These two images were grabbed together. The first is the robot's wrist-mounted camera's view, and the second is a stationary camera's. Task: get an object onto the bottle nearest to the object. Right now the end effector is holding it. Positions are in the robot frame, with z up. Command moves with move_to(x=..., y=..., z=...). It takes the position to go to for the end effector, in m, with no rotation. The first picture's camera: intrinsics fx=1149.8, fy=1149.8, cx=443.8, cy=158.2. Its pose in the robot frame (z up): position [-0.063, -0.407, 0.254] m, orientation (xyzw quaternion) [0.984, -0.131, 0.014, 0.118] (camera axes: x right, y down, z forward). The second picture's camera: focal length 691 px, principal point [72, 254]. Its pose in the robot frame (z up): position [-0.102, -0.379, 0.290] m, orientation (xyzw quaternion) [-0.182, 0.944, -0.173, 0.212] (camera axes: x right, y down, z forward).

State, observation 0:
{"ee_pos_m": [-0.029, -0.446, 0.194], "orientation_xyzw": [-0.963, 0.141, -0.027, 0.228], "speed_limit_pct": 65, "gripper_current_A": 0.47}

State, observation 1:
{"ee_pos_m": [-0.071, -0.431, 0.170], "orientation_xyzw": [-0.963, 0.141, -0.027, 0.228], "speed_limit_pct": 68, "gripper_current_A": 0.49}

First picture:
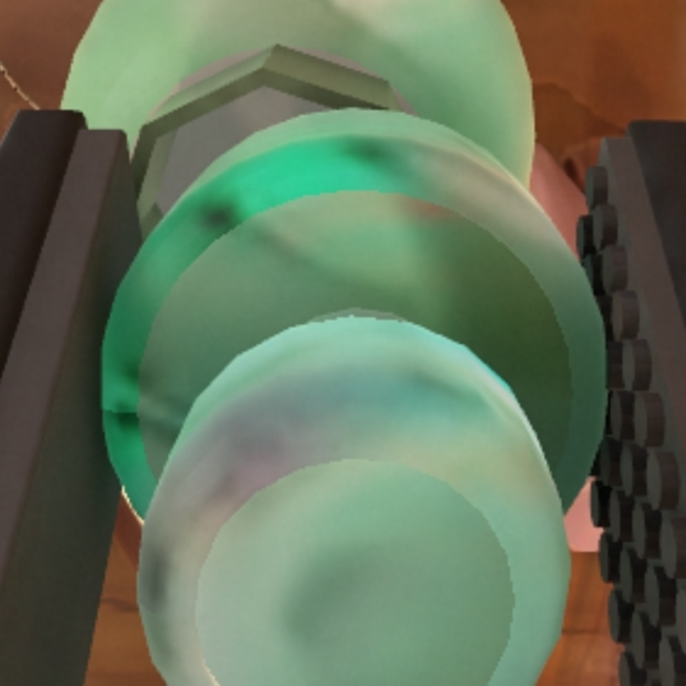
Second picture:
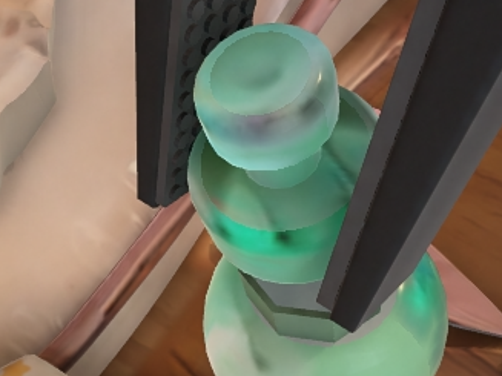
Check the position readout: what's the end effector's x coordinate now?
-0.071
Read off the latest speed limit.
68%
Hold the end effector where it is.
move_to(x=-0.071, y=-0.431, z=0.170)
